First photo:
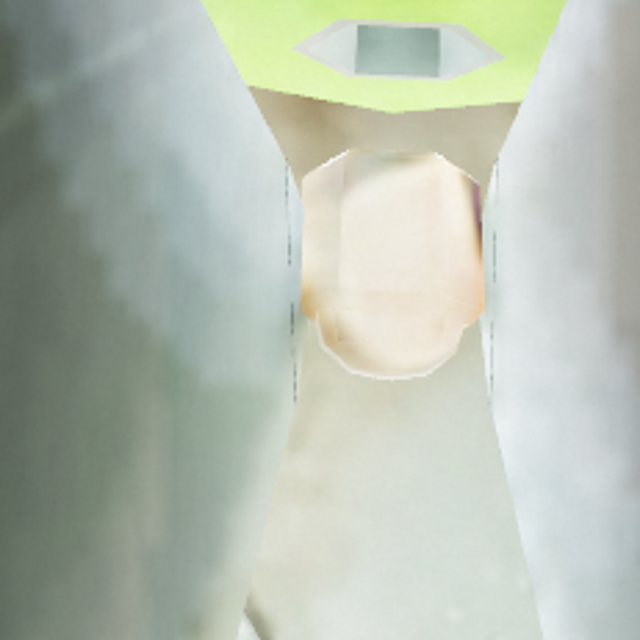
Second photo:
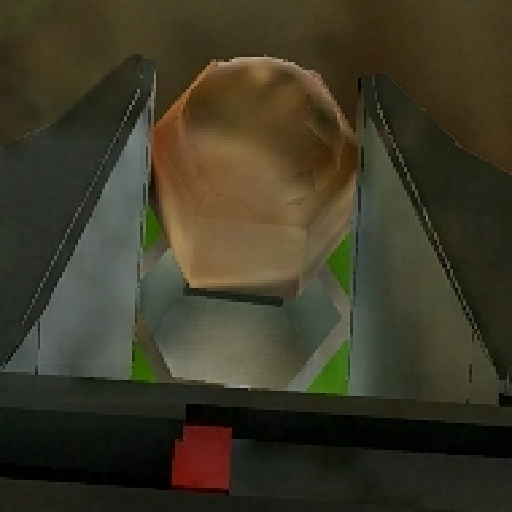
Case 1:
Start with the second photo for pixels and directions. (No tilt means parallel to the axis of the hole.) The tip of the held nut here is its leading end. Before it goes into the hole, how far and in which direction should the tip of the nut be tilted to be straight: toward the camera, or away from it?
8° toward the camera
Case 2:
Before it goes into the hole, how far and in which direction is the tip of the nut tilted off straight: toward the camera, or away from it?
8° away from the camera
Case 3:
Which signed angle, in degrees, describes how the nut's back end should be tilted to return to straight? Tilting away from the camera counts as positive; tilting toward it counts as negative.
+8°
